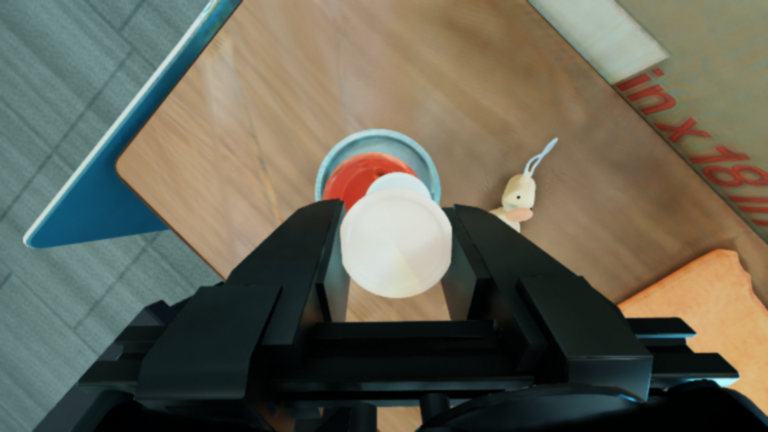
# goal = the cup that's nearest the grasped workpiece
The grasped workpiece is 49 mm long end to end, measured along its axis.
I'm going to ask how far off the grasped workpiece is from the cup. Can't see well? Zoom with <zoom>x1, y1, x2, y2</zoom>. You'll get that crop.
<zoom>300, 90, 520, 310</zoom>
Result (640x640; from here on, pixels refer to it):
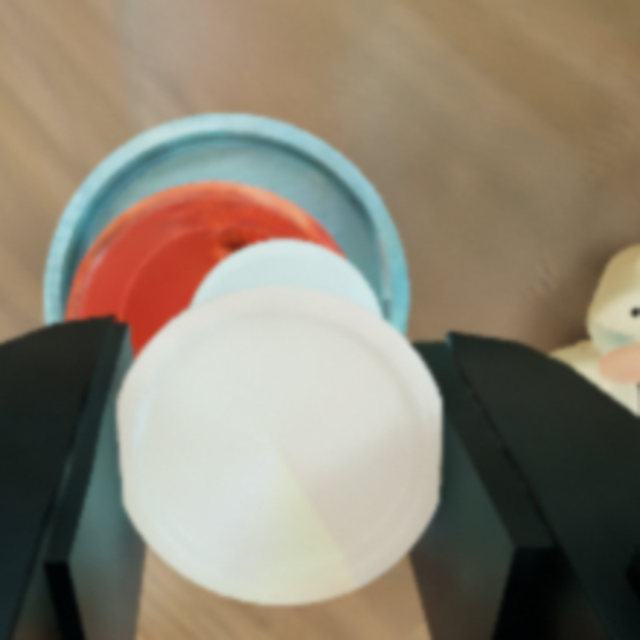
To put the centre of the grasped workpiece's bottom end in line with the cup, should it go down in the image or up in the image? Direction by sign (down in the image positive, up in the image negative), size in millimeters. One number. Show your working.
Leading end at (284, 338), cup at (212, 335)
Gap along the axis ≈ 4.3 mm
Pushed straight in, it lands at (284, 337)
Its miss has a component of 1.2 px down in the image
Scale that way ≈ 6.45 px/mm
Offset = 1.2 / 6.45 = 0.2 mm
Final answer: -0.2
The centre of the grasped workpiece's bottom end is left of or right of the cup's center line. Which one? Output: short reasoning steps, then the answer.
Leading end at (284, 338), cup at (212, 335)
Gap along the axis ≈ 4.3 mm
Pushed straight in, it lands at (284, 337)
Its miss has a component of 71.5 px right
Scale that way ≈ 6.44 px/mm
Offset = 71.5 / 6.44 = 11.1 mm
Final answer: Right
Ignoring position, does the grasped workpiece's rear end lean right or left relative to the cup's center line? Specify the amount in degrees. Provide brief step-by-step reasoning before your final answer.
Leading end at (284, 338)
30 mm back along its center line: (280, 394)
If it were straight, that would be at (280, 350)
The difference has a component of 0.7 px right
At about 9.1 px/mm, that's 0.7 / 9.1 = 0.1 mm
Its rear end leans asin(0.1 / 30) = 0° that way
Final answer: 0°
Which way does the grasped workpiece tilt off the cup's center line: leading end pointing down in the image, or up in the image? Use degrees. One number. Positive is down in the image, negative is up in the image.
-9
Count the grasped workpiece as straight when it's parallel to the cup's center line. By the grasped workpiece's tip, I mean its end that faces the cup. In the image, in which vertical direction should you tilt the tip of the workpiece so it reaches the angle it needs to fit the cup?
Down
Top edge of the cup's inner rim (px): (212, 195)
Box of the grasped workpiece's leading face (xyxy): [186, 239, 382, 430]
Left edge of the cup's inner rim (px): (76, 335)
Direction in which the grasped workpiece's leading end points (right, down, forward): [0.06, -0.24, 0.97]
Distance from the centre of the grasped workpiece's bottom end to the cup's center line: 11.1 mm
